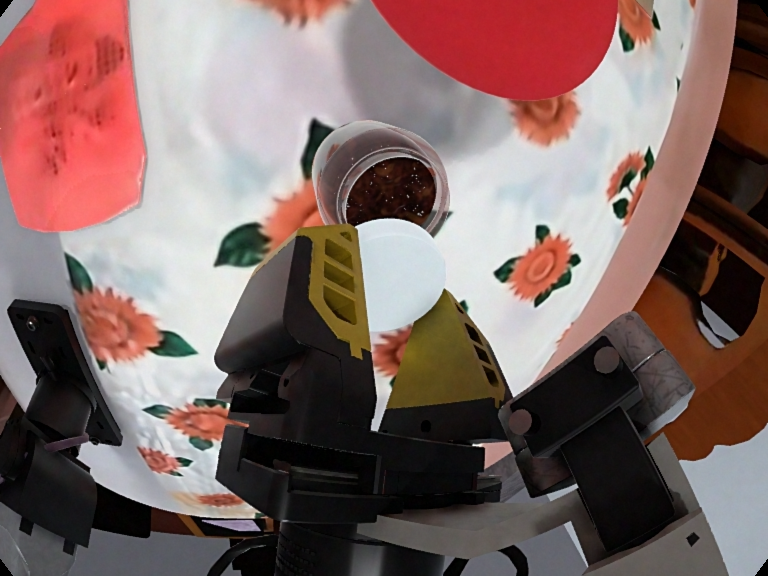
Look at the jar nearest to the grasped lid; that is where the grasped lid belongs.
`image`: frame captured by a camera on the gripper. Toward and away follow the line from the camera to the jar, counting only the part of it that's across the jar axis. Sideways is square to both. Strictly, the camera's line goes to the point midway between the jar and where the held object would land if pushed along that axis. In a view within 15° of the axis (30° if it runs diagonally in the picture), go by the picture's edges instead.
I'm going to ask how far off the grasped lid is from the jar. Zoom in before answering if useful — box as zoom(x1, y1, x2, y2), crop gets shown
zoom(140, 80, 500, 440)
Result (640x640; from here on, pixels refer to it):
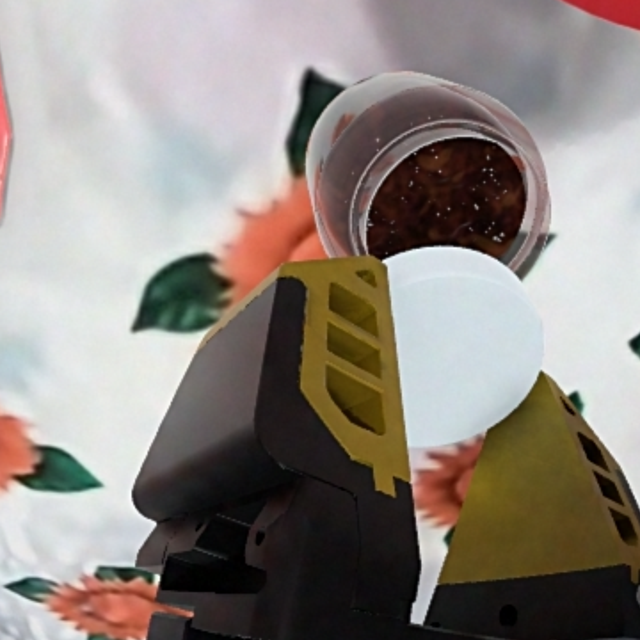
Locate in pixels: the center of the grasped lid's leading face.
(430, 343)
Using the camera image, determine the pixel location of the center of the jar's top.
(459, 229)
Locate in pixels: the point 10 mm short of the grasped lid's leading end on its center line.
(438, 367)
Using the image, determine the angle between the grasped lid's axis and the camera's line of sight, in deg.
39°
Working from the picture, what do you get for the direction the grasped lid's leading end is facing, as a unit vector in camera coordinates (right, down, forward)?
[-0.20, -0.63, 0.75]
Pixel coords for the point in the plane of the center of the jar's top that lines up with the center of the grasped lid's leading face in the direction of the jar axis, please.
(425, 332)
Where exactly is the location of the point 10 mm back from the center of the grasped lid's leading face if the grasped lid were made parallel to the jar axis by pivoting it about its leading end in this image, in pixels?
(441, 364)
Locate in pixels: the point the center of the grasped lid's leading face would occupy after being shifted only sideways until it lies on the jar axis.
(466, 237)
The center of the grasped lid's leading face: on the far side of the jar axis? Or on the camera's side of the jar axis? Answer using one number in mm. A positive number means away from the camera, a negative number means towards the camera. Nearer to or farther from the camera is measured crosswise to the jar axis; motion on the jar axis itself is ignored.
20.4
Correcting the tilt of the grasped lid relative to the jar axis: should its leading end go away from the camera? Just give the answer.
Yes
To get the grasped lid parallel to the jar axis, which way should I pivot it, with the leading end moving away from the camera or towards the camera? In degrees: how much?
Away, 2°
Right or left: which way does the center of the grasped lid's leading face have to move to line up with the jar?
Right
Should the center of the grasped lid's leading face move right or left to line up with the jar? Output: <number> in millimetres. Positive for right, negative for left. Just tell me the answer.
22.2
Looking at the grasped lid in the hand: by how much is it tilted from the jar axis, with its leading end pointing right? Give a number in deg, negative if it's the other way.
6
